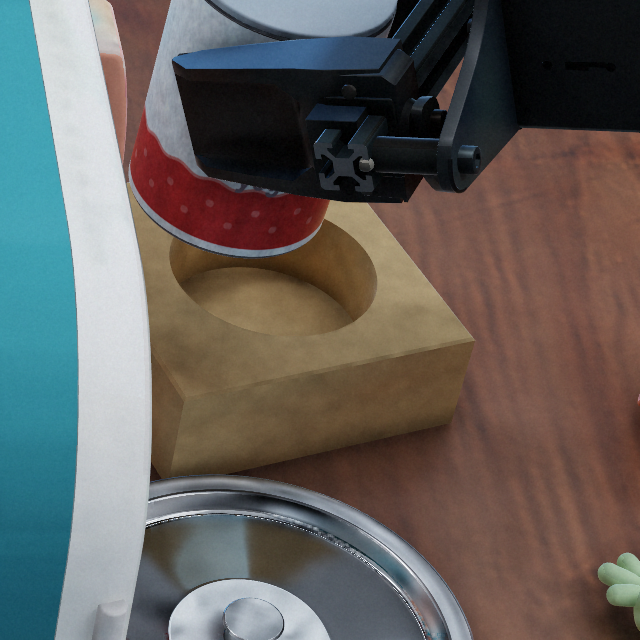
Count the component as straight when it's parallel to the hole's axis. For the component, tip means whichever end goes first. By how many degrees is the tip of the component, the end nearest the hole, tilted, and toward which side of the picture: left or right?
5° to the left
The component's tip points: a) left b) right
a
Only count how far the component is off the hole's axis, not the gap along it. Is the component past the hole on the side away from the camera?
No
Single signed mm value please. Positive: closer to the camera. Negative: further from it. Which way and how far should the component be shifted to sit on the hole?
-23.1
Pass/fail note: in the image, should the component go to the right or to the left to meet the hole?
To the right
